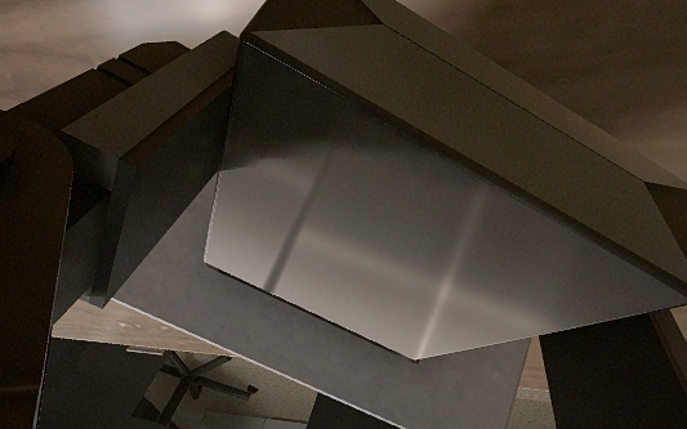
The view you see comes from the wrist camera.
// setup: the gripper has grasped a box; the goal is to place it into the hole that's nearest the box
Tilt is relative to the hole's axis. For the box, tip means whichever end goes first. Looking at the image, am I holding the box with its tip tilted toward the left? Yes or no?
Yes
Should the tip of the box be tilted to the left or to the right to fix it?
The tip should be tilted to the right.
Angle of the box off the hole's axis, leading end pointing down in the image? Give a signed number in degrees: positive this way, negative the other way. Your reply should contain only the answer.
7
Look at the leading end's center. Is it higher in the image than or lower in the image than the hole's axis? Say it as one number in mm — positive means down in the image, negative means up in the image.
1
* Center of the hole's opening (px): x=330, y=283
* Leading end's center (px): x=325, y=285
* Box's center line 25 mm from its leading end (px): x=352, y=261
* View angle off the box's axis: 21 degrees
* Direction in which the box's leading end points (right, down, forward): [-0.37, 0.37, 0.85]
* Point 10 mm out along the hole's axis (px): x=336, y=279
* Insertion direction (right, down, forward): [-0.26, 0.26, 0.93]
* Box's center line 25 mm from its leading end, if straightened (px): x=341, y=273
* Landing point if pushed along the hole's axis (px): x=322, y=286
